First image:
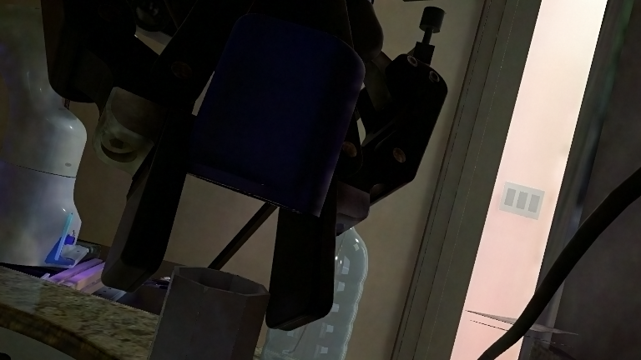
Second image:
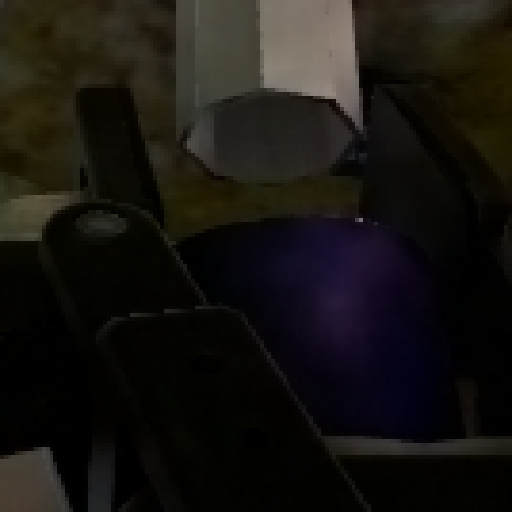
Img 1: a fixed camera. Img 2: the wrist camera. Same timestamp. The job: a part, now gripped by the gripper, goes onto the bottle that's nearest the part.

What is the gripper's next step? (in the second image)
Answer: Tilt the part's tail end 4 degrees to the left, pivoting on its leading end. Then push it straight on.
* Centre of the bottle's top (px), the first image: (222, 280)
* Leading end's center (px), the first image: (248, 194)
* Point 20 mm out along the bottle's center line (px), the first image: (245, 197)
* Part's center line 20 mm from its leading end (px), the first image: (276, 116)
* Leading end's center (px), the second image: (279, 285)
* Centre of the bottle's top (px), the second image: (269, 140)
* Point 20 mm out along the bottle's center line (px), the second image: (276, 279)
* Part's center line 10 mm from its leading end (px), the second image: (290, 364)
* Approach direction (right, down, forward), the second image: [0.08, -0.81, 0.58]
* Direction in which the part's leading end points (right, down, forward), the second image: [0.01, -0.81, 0.59]
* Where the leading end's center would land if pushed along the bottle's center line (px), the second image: (272, 141)
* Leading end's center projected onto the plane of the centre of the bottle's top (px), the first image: (223, 280)
